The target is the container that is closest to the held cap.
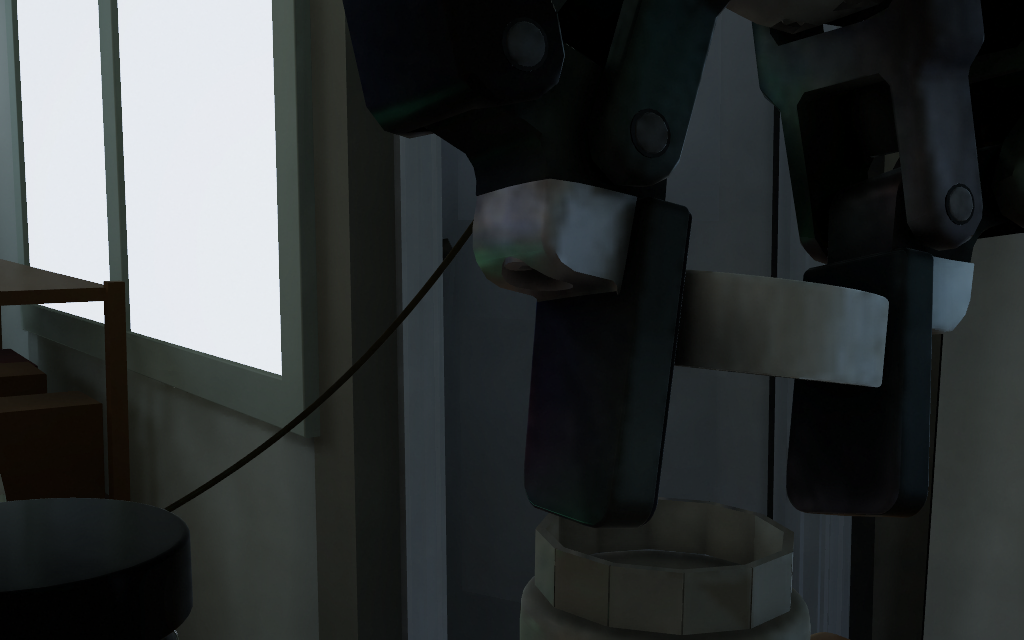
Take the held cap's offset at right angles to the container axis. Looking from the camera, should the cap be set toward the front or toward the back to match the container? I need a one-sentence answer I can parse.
It should be set toward the front.
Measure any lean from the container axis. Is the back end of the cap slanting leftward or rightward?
It slants rightward.
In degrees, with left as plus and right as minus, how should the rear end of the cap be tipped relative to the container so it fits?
+4°
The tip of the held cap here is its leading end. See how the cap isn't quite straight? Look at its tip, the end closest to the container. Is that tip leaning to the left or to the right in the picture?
Left
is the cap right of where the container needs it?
yes
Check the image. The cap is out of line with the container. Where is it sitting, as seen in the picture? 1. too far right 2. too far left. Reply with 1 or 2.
1
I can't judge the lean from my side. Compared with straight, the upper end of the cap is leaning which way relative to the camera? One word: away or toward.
away
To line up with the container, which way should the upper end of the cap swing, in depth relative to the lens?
Toward the lens
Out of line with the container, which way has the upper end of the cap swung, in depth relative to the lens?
Away from the lens
